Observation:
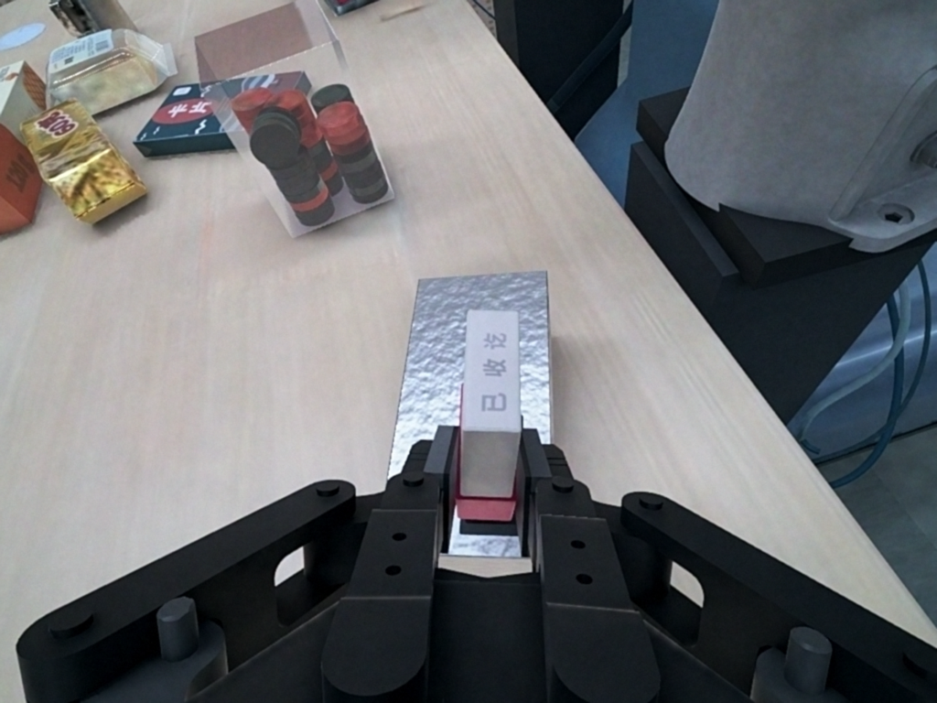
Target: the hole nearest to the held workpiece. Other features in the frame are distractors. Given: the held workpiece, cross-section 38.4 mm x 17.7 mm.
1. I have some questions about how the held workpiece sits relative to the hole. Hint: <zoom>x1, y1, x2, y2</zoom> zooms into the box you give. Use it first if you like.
<zoom>320, 340, 610, 630</zoom>
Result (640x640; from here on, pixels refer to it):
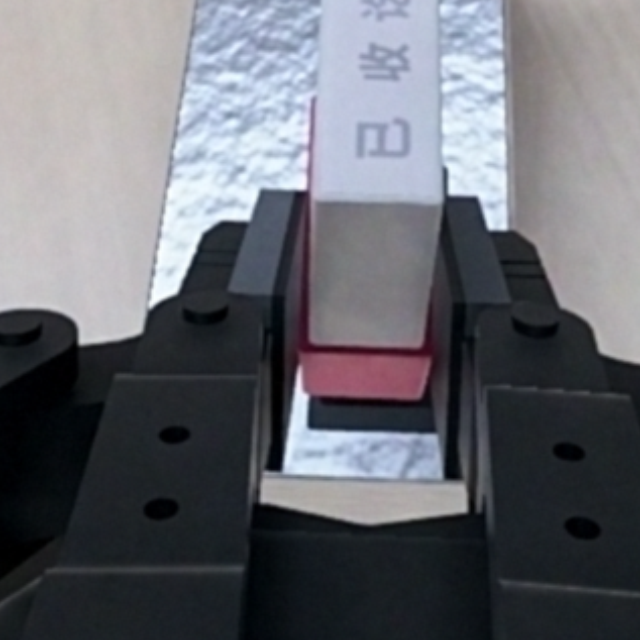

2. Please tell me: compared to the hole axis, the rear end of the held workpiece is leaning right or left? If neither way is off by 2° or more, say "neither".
right

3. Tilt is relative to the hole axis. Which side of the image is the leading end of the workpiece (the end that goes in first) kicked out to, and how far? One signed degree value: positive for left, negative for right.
9°

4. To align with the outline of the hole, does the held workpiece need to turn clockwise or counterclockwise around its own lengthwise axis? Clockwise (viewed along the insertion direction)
clockwise

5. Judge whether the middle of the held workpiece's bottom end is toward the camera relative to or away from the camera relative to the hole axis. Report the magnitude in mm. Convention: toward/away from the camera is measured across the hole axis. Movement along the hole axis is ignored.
toward, 4.9 mm

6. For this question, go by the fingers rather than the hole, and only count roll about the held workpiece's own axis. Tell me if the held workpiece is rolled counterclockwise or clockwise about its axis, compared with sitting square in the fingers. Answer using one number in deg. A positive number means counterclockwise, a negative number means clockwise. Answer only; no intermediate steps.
0

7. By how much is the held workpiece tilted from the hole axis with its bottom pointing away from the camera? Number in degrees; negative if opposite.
4

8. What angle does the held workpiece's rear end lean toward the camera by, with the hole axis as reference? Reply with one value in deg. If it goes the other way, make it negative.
4
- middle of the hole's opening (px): (381, 290)
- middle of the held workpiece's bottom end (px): (364, 272)
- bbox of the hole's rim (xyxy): [319, 185, 437, 408]
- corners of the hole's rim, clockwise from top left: (334, 186), (437, 185), (434, 408), (319, 405)
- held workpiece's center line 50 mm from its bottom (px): (375, 123)
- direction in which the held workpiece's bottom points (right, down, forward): [0.00, 0.54, 0.84]
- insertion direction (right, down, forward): [0.17, 0.55, 0.82]
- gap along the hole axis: 21.7 mm
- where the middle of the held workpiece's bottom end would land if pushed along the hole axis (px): (382, 318)
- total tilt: 10°
